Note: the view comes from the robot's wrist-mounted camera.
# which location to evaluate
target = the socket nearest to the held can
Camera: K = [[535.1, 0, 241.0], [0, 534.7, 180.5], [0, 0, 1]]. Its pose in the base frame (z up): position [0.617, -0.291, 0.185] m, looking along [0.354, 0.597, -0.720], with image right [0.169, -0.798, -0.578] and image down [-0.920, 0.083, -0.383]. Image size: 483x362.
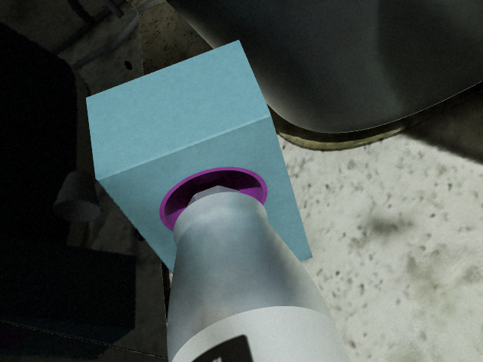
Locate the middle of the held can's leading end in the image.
(215, 209)
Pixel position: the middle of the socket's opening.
(214, 204)
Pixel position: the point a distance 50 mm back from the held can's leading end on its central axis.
(243, 314)
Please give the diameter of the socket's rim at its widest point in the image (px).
101 px
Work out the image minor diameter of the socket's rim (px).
59 px
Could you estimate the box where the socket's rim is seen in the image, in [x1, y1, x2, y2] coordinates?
[164, 170, 262, 233]
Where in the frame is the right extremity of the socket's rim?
(262, 190)
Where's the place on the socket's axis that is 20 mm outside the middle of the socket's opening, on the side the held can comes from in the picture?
(226, 244)
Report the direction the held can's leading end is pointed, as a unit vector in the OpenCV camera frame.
[-0.22, -0.64, 0.74]
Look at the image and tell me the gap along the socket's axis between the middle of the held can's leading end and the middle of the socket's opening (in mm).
5.7 mm
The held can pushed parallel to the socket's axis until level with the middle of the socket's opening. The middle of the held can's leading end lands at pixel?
(212, 198)
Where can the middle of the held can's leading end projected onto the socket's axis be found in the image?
(217, 215)
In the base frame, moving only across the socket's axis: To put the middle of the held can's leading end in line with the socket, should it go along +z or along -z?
-z
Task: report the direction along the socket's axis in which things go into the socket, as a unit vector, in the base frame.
[0.86, 0.50, 0.00]
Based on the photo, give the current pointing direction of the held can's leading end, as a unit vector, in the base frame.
[0.81, 0.56, -0.16]
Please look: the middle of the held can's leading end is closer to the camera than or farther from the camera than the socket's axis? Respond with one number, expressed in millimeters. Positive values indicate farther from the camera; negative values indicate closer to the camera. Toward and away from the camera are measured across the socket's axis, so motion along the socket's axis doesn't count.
-4.2
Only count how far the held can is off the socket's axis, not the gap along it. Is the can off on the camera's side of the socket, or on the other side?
the camera's side
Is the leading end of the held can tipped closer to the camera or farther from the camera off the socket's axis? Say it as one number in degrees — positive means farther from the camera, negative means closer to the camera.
+10
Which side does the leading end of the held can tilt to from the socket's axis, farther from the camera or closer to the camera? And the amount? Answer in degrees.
Farther, 10 degrees
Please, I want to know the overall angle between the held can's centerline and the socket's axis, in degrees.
10 degrees
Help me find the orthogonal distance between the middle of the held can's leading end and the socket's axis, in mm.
4.2 mm
